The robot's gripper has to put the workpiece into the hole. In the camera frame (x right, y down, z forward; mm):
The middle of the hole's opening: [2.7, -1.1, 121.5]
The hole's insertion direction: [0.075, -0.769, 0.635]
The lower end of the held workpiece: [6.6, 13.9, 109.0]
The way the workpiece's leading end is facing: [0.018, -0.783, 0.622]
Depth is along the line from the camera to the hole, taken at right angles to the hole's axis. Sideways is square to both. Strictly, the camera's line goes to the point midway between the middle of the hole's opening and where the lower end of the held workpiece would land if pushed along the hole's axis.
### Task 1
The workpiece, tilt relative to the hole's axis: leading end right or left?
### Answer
left

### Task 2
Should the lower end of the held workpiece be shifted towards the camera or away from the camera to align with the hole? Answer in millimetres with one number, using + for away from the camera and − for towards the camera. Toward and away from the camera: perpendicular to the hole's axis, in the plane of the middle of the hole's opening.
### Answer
0.2

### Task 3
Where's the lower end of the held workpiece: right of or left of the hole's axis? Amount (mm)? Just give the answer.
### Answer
right, 5.4 mm

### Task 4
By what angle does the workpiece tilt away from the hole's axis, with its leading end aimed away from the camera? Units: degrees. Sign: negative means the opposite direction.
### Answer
-1.1
